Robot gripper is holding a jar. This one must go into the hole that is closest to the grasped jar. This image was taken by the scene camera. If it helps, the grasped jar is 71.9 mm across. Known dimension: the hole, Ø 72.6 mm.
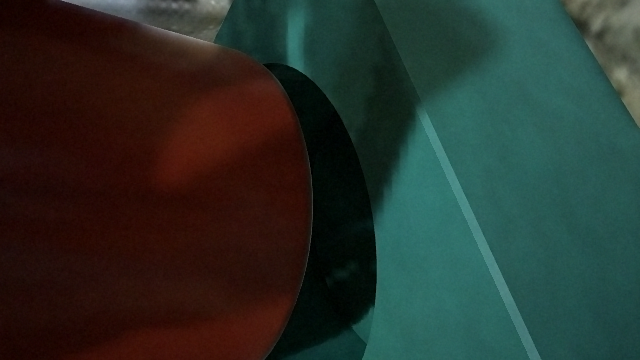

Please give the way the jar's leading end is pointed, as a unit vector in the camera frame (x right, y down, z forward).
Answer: [0.74, 0.09, 0.66]
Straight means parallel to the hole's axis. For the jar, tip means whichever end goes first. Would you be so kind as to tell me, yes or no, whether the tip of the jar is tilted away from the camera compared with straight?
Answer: Yes
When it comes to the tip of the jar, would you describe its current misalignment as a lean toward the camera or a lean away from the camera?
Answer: Away
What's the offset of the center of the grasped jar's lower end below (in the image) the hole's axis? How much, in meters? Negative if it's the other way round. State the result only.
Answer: -0.0054
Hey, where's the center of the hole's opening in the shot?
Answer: (268, 235)
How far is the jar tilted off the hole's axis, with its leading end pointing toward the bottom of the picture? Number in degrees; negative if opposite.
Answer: 8
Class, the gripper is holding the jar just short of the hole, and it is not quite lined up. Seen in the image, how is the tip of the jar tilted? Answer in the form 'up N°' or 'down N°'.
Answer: down 8°
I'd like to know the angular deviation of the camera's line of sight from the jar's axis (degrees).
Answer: 58 deg
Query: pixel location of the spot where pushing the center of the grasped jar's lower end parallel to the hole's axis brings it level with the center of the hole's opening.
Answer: (247, 213)
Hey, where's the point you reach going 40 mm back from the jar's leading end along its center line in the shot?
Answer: (16, 205)
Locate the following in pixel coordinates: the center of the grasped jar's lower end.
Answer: (214, 216)
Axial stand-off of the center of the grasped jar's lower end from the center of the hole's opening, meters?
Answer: 0.0080 m
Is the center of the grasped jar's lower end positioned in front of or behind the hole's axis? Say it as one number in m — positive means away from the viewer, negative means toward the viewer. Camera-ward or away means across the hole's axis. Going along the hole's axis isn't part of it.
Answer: 0.0087
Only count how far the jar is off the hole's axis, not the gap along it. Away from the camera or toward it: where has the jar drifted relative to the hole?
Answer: Away from it
